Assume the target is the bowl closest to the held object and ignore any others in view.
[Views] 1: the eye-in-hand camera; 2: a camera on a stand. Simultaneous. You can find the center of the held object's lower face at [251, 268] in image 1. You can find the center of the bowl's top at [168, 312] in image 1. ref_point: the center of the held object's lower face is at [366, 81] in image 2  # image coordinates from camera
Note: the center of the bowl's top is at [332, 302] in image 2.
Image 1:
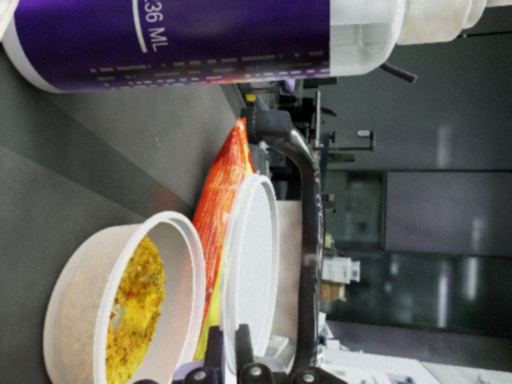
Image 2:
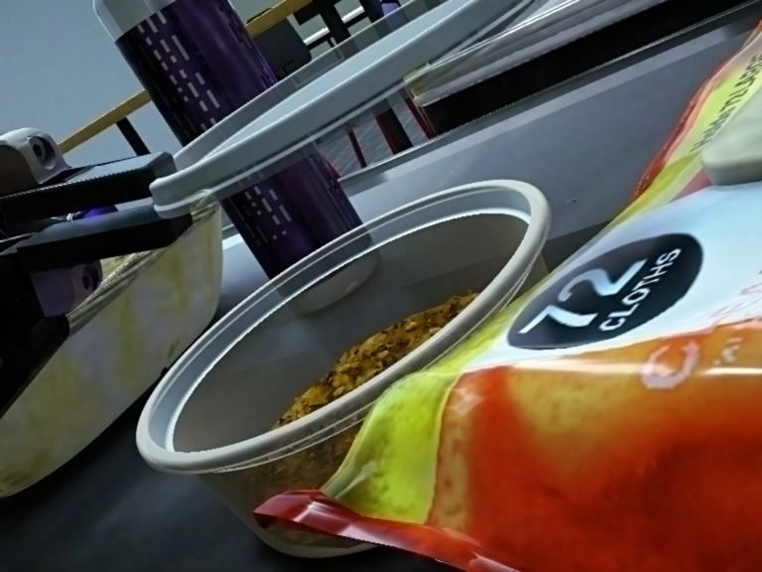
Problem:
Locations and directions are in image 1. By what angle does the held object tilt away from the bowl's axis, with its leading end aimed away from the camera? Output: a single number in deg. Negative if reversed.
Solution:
0
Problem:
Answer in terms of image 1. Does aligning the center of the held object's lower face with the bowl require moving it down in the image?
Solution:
Yes
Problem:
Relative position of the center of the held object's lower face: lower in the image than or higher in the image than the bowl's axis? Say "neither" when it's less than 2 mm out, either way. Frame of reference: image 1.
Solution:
Higher
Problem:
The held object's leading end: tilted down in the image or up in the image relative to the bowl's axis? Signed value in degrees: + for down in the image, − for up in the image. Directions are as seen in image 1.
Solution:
-1
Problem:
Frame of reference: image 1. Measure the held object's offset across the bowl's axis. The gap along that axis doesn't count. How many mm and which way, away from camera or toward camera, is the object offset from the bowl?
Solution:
23.1 mm away from the camera.
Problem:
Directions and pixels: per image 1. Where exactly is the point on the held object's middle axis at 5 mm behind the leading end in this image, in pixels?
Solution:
[258, 269]
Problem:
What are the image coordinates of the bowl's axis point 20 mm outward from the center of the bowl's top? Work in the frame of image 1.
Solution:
[200, 316]
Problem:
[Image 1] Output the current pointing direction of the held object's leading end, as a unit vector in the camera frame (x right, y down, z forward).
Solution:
[-0.97, -0.02, 0.23]
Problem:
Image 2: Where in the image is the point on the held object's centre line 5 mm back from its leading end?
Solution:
[355, 64]
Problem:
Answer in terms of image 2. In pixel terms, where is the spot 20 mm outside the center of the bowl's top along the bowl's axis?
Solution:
[291, 237]
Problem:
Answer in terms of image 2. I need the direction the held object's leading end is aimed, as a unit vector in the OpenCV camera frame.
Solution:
[0.50, 0.81, 0.31]
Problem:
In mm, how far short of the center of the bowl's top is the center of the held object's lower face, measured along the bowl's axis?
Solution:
41.7 mm
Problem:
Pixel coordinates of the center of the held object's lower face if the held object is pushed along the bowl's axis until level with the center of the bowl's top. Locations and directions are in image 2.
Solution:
[444, 220]
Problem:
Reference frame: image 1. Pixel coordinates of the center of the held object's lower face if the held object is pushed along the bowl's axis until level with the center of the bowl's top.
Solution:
[191, 264]
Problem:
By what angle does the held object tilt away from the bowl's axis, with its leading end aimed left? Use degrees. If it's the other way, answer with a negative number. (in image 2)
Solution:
-1
